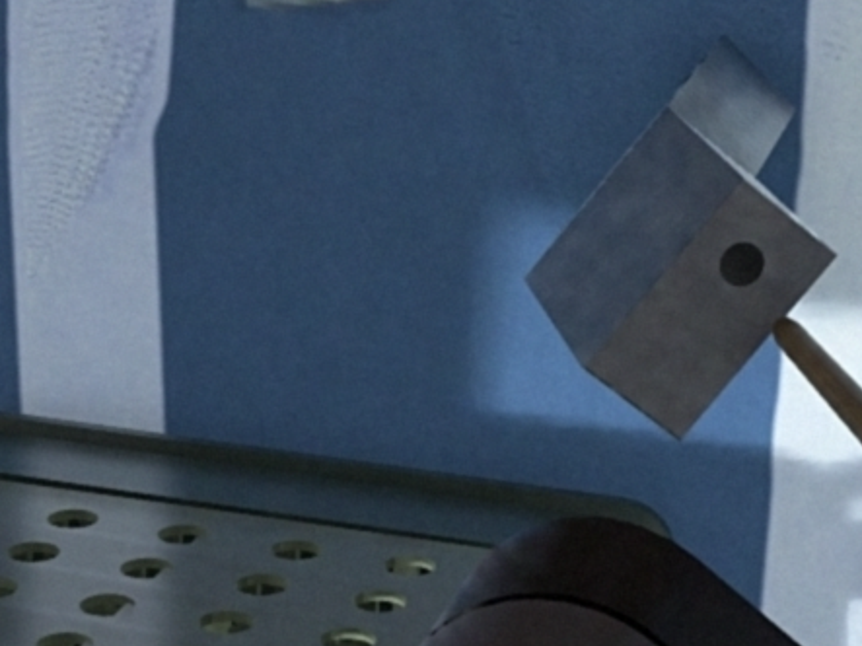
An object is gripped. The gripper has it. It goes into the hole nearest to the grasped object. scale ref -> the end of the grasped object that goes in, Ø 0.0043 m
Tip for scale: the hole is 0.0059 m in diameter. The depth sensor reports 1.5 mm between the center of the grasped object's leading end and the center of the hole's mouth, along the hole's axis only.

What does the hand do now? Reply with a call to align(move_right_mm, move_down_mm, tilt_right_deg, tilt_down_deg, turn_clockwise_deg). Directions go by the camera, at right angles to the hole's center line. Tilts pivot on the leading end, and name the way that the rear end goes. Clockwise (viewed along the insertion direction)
align(-5.0, -8.2, 0, 0, 0)
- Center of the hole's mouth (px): [741, 264]
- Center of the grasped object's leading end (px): [781, 326]
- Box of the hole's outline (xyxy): [719, 242, 764, 286]
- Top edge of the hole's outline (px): [742, 242]
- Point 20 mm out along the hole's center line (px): [789, 314]
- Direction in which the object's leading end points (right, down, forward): [-0.22, -0.34, 0.91]
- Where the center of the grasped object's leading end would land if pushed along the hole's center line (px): [778, 322]
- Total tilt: 0.4°
